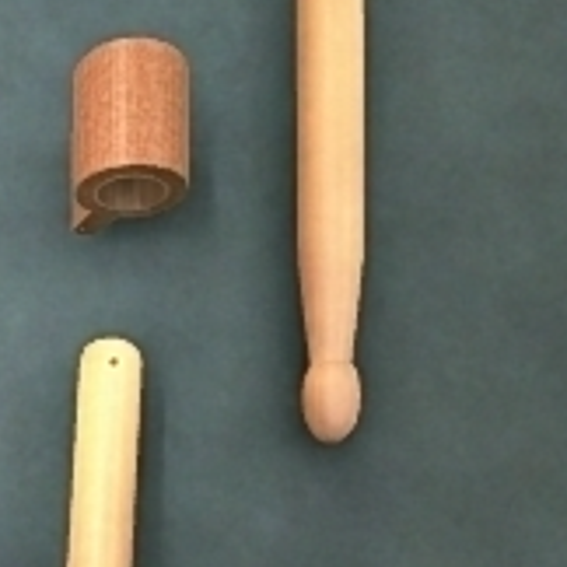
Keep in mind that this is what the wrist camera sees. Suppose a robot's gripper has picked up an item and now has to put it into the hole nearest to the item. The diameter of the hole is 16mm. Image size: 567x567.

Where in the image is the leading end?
[112, 341]
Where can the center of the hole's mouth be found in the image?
[131, 193]
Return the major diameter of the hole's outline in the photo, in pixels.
69
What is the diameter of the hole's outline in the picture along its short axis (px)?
32
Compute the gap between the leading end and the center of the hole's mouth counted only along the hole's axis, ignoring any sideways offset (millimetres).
32.9
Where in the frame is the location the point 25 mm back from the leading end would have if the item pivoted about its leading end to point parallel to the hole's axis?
[112, 443]
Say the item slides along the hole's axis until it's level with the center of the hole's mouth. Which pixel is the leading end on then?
[111, 206]
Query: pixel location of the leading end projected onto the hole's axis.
[131, 334]
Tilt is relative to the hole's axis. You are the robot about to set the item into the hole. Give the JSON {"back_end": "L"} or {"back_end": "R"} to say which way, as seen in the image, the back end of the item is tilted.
{"back_end": "L"}
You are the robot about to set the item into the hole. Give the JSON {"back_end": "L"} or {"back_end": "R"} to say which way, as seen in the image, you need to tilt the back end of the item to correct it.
{"back_end": "R"}
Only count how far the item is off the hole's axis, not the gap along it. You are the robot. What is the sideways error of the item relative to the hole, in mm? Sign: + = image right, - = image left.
-4.7 mm
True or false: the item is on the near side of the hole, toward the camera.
False
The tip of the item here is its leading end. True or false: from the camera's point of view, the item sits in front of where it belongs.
False
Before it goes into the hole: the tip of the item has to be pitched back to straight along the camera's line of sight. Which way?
Toward the lens
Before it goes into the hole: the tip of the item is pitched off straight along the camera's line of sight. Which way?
Away from the lens
